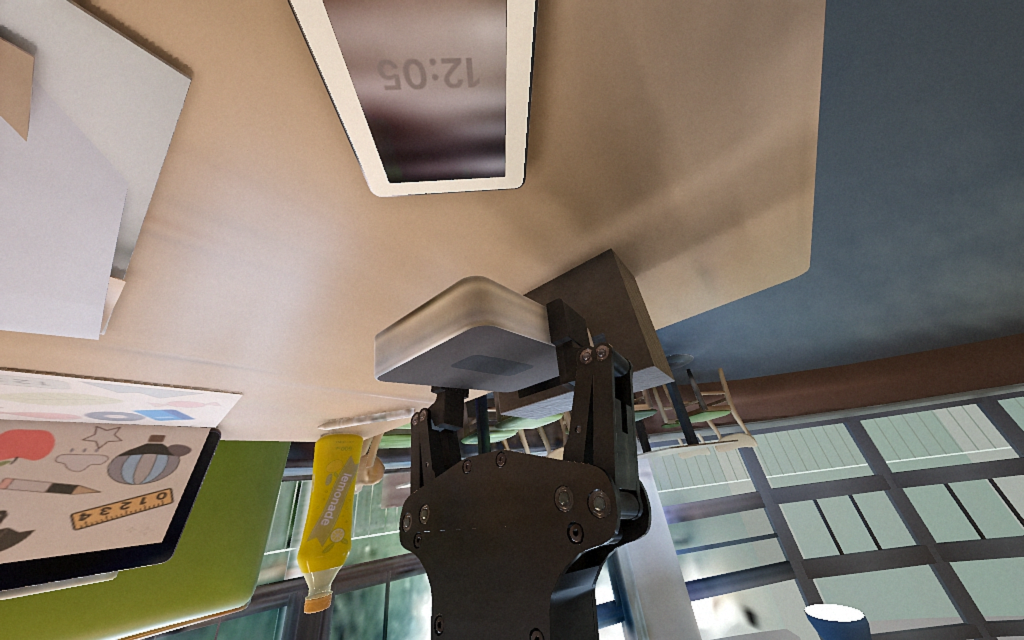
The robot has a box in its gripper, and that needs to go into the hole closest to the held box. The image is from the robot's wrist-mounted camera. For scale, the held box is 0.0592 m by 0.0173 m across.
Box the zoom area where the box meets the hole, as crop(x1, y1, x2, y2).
crop(390, 210, 680, 500)
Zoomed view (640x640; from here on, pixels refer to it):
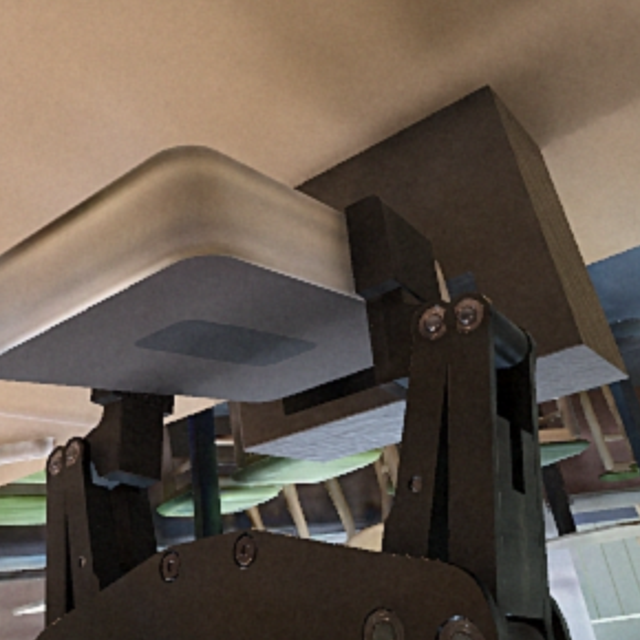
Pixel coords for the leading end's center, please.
[350, 338]
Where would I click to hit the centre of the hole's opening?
[372, 347]
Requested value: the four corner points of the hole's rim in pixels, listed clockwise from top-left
[275, 348], [471, 270], [494, 347], [284, 416]
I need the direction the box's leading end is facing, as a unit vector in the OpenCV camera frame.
[0.60, 0.23, 0.76]
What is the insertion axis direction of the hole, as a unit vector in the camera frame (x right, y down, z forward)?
[0.61, 0.31, 0.72]
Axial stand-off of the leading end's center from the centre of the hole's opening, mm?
11 mm
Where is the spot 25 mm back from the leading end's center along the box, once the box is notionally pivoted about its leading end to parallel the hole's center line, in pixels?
[291, 315]
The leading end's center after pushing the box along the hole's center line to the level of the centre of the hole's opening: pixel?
[372, 347]
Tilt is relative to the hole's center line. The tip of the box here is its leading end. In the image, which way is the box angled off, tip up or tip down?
Tip up
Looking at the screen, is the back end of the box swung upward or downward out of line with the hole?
downward
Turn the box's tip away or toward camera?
toward
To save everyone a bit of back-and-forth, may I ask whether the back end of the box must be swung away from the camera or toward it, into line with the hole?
Away
